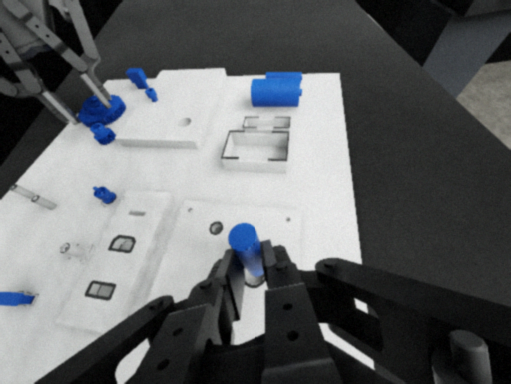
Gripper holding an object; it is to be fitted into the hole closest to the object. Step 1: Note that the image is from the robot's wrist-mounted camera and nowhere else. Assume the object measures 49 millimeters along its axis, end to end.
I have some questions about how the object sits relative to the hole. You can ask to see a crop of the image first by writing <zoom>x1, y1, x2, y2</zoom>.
<zoom>210, 190, 310, 290</zoom>
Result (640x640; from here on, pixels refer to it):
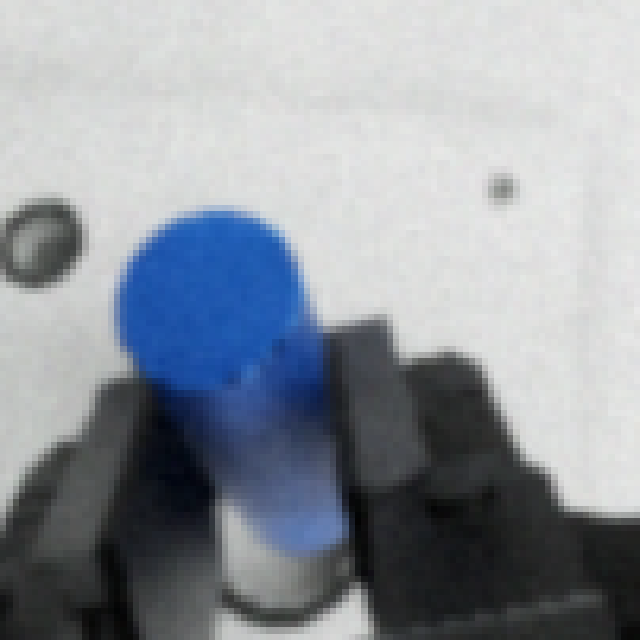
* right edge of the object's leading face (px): [372, 479]
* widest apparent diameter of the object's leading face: 146 px
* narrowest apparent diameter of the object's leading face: 137 px
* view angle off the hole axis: 12°

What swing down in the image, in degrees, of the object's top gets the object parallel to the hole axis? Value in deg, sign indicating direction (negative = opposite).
+6

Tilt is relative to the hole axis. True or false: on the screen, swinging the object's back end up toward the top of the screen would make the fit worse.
True
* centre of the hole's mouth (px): [281, 527]

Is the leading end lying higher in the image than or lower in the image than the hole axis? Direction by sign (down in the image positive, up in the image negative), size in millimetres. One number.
-3
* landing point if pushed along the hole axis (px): [309, 498]
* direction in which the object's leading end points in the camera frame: [0.17, 0.60, 0.78]

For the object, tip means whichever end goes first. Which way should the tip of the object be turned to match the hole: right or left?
Left
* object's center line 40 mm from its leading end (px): [229, 338]
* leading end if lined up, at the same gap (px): [271, 512]

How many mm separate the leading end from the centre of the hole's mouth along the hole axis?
Hard to tell from nearly end-on: probably 1 to 18 mm. A look from the side would settle it.
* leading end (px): [301, 482]
